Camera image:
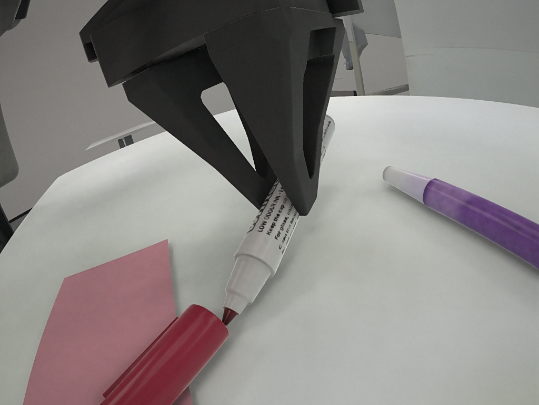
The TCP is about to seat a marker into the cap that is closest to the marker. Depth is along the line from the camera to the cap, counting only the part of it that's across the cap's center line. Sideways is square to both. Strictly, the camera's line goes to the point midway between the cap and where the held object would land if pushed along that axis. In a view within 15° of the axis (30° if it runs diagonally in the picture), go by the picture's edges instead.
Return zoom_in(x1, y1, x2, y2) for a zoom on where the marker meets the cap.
zoom_in(150, 230, 290, 370)
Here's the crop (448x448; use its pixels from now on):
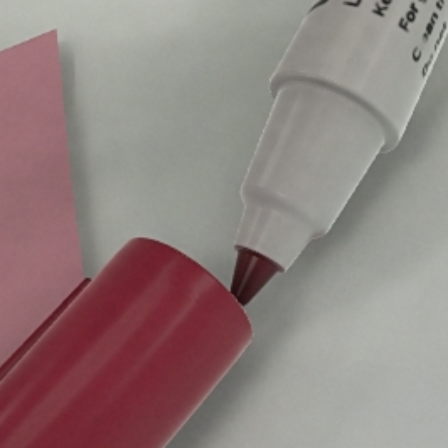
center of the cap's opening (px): [188, 292]
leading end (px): [233, 309]
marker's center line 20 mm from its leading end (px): [313, 152]
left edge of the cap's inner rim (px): [134, 247]
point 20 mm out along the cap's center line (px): [295, 164]
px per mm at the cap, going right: 10.2
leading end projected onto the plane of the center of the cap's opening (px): [217, 329]
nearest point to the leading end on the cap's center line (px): [205, 272]
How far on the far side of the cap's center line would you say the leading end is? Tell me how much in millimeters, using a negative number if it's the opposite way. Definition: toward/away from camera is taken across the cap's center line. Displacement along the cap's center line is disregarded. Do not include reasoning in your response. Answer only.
3
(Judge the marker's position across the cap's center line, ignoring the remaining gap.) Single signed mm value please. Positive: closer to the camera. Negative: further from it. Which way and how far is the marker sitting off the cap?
-3
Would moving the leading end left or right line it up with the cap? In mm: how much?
left, 5 mm
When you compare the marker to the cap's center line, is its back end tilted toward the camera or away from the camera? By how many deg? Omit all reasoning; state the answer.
toward, 13°
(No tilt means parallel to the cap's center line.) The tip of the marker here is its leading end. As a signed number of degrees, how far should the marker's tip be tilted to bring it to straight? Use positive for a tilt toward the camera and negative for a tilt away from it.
+13°
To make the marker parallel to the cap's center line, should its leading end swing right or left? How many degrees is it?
left, 11°
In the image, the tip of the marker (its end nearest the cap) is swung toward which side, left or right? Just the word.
right
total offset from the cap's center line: 6 mm
